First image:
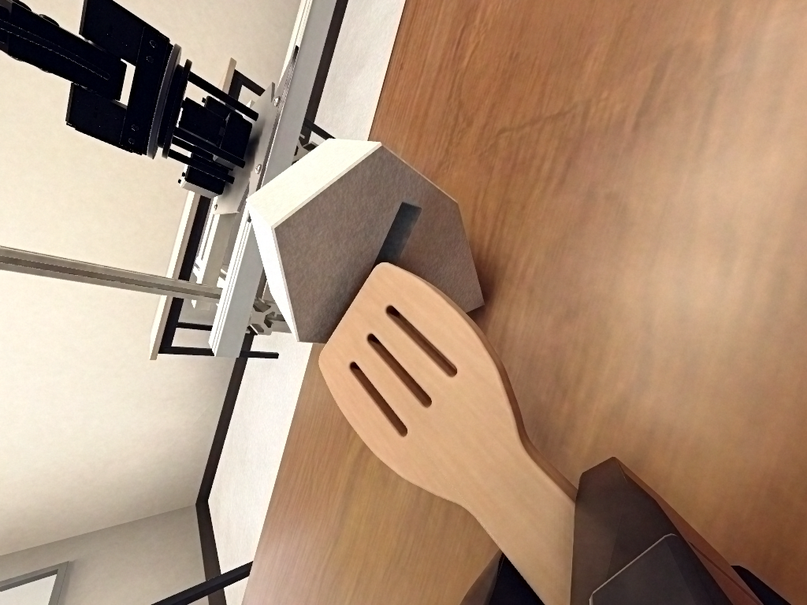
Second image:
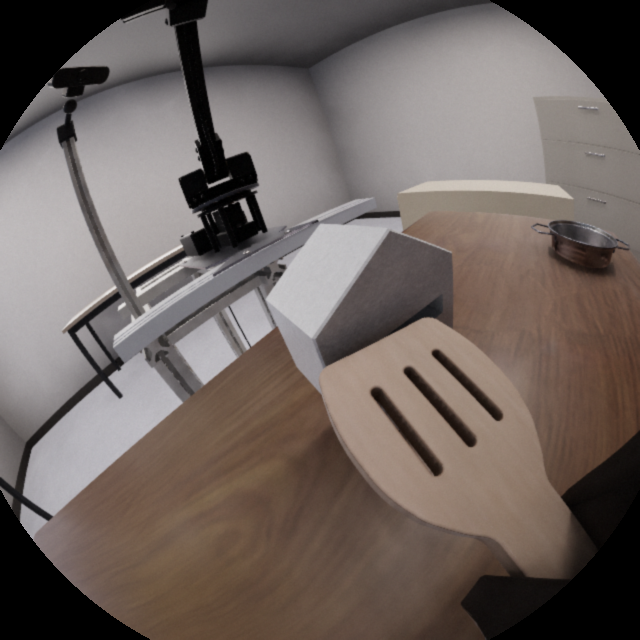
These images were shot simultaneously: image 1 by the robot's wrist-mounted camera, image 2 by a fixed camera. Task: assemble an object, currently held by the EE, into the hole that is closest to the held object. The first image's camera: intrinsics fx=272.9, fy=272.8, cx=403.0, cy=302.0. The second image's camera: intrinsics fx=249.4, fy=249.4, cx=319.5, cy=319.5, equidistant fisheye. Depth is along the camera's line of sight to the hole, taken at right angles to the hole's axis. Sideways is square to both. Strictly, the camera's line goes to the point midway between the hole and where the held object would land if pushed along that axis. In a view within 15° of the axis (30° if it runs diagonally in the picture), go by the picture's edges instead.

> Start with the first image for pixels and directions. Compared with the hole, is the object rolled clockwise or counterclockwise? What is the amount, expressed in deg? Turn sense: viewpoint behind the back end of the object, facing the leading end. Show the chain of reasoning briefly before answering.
Across its leading end, its midline runs from (324, 357) to (386, 262)
Matched to the hole, that would run from (327, 357) to (383, 261)
So it's rolled about 4° clockwise
Final answer: clockwise, 4°
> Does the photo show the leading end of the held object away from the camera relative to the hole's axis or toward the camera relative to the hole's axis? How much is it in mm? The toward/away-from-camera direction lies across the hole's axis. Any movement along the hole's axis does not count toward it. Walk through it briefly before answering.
The first image: leading end at (353, 312), hole at (383, 268)
The second image: leading end at (378, 347), hole at (405, 332)
Let g be the gap along the axis, d the offset away from the first image's camera, and s the offset downward in the first image
s ≈ 16.4 mm
In the first image it looks 0.1 mm out along the axis: 0.62 g + 0.78 d - 0.12 s = 0.1
In the second image it looks 6.9 mm across the axis (down is positive): 0.88 d + 0.48 s = 6.9
Solving: g = 4.7 mm, d = -1.1 mm
Final answer: toward, 1.1 mm
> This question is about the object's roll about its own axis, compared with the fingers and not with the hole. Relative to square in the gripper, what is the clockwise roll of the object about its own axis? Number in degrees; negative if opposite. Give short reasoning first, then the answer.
Across its leading end, its midline runs from (324, 357) to (386, 262)
Square in the fingers, that would run from (324, 357) to (386, 262)
So it's rolled about 0°
Final answer: 0
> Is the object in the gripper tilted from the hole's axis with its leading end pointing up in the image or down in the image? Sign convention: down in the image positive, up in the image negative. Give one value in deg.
-3
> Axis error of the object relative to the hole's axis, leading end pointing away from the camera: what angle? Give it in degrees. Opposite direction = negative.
-14
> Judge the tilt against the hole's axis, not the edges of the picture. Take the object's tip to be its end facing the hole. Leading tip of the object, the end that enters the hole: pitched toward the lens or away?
Toward the lens
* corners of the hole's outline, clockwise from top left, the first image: (404, 196), (422, 208), (365, 327), (346, 324)
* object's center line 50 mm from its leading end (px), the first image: (483, 457)
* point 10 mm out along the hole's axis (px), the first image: (401, 280)
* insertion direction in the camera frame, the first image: [-0.56, -0.45, 0.70]
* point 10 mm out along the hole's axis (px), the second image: (428, 345)
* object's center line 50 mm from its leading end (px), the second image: (506, 497)
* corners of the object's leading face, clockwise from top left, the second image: (317, 368), (428, 313), (424, 330), (320, 384)
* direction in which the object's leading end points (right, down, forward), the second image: [-0.43, -0.57, 0.70]
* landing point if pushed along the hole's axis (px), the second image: (367, 340)
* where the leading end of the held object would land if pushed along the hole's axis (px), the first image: (347, 305)
